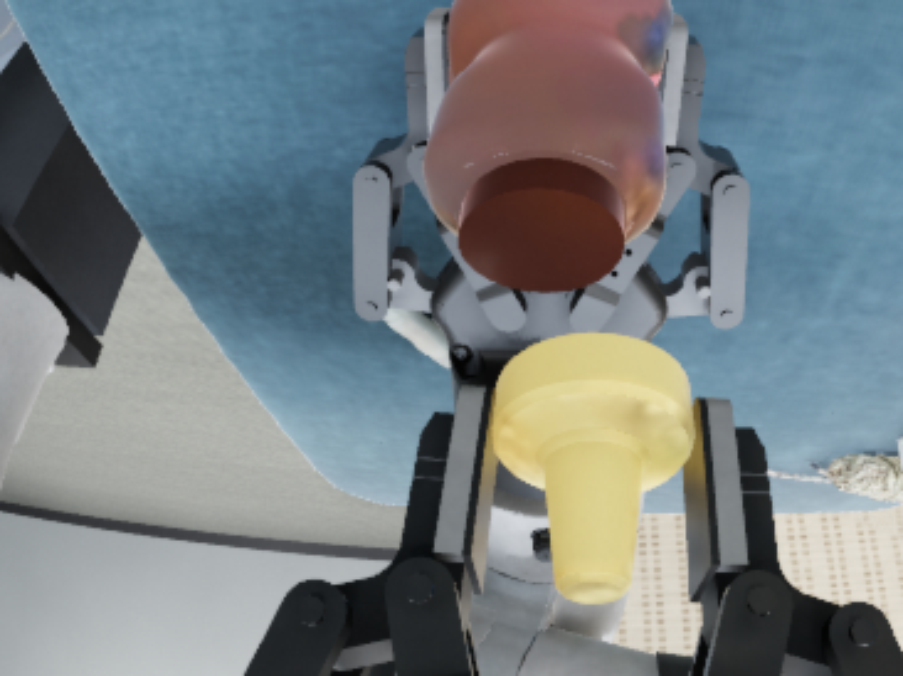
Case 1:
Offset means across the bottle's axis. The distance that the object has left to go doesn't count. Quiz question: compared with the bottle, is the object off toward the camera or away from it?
Away from it
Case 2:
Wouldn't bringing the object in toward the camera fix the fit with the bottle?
Yes
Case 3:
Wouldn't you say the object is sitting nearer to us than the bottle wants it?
No
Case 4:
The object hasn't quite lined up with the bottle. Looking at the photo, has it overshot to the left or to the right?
It has overshot to the right.
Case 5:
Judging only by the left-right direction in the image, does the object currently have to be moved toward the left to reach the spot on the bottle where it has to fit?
Yes
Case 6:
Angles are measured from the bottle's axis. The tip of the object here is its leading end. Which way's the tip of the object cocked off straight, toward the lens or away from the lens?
Away
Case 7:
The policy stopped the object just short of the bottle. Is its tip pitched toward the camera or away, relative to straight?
Its tip is pitched away from the camera.
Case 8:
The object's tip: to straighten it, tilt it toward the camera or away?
Toward, by 10°.
